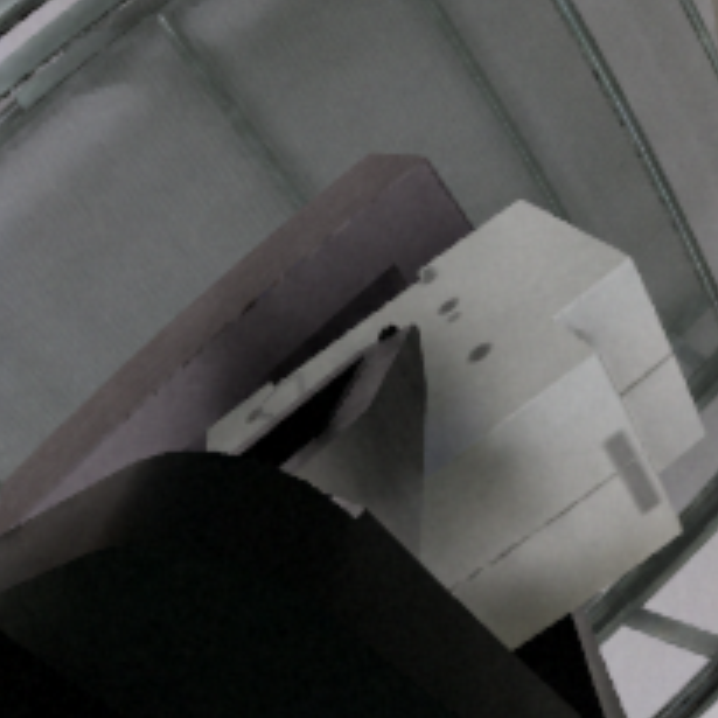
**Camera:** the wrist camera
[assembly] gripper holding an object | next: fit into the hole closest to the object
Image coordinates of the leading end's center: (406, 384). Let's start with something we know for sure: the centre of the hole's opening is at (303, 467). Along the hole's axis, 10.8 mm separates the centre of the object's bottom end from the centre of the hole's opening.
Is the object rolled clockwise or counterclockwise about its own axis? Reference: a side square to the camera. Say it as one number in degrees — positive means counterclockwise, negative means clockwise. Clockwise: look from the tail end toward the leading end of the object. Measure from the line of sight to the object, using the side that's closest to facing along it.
15
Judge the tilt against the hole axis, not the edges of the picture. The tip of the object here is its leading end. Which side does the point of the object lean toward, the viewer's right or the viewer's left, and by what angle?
The viewer's right, 11°
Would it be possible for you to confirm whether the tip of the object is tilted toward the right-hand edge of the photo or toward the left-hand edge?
It is tilted toward the right-hand edge.
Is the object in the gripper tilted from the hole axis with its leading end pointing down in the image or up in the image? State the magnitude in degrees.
Up, 8°
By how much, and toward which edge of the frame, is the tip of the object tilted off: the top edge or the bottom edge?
8° toward the top edge
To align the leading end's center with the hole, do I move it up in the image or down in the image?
Down
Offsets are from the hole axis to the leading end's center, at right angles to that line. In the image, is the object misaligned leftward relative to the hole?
No
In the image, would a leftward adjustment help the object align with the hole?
Yes
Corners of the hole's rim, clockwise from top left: (93, 533), (394, 263), (497, 402), (228, 644)
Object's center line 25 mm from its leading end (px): (437, 459)
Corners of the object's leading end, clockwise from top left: (199, 432), (518, 199), (603, 338), (312, 541)
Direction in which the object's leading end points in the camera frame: [-0.22, -0.44, 0.87]
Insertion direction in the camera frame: [-0.41, -0.28, 0.87]
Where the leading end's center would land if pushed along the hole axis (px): (385, 367)
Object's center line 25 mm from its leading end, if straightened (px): (469, 433)
